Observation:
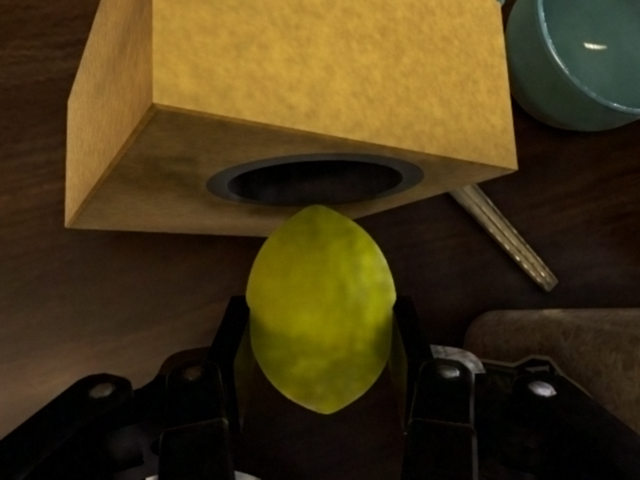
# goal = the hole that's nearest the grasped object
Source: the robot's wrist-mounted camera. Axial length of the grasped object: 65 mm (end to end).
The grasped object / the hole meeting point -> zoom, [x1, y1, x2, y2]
[110, 110, 480, 480]
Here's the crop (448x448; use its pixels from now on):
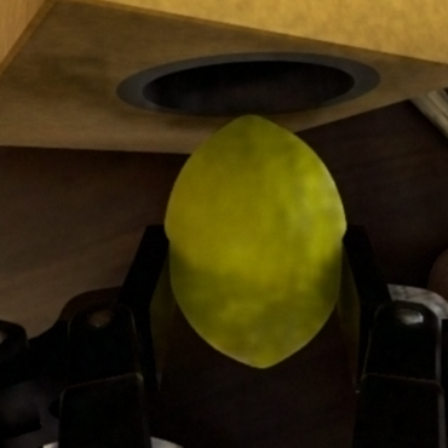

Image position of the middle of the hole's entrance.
(248, 91)

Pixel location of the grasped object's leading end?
(249, 114)

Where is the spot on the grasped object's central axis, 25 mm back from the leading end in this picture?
(253, 211)

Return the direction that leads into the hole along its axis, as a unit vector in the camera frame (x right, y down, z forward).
[-0.05, -0.99, 0.14]

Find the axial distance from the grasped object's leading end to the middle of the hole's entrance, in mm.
2.3

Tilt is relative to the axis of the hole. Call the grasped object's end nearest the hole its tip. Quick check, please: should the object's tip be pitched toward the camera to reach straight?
No

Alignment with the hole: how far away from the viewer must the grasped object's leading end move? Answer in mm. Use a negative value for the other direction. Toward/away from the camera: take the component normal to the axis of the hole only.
-15.0

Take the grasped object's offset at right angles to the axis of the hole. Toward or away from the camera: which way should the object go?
Toward the camera

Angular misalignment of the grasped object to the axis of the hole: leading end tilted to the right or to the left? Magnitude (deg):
0 degrees
